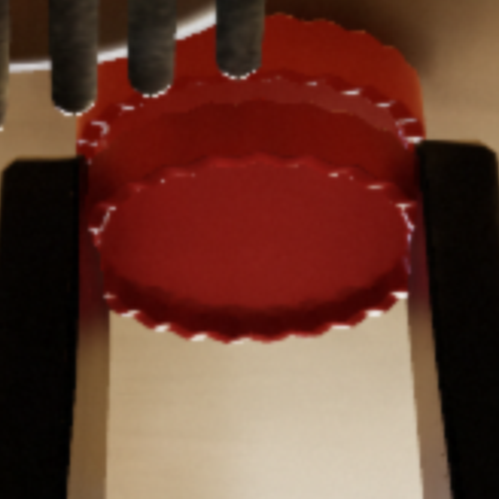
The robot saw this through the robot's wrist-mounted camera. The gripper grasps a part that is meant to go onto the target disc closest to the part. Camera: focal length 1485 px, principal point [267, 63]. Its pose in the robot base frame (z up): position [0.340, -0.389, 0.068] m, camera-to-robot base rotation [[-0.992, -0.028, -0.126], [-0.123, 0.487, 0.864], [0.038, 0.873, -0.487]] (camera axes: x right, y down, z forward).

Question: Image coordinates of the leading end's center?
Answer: [253, 201]
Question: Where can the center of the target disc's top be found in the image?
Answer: [251, 157]
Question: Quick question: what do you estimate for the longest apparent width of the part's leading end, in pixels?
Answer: 355 px
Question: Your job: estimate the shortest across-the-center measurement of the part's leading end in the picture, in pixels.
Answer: 194 px
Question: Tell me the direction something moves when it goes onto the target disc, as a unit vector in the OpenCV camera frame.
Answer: [-0.04, -0.87, 0.49]
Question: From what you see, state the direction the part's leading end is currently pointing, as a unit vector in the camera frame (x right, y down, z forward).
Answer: [-0.02, -0.79, 0.62]
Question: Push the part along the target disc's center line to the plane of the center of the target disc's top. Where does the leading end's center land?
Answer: [252, 158]
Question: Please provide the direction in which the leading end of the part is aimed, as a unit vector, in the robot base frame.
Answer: [-0.04, 0.15, -0.99]
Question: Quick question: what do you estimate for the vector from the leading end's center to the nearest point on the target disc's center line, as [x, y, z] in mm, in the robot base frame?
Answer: [0.1, -0.2, 0.0]
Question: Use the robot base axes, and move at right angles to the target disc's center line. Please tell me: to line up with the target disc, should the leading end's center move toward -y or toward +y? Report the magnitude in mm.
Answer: 0 mm
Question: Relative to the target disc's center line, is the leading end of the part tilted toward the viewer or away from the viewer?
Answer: Away
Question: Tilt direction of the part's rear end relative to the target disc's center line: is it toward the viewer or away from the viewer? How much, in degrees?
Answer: Toward, 9°
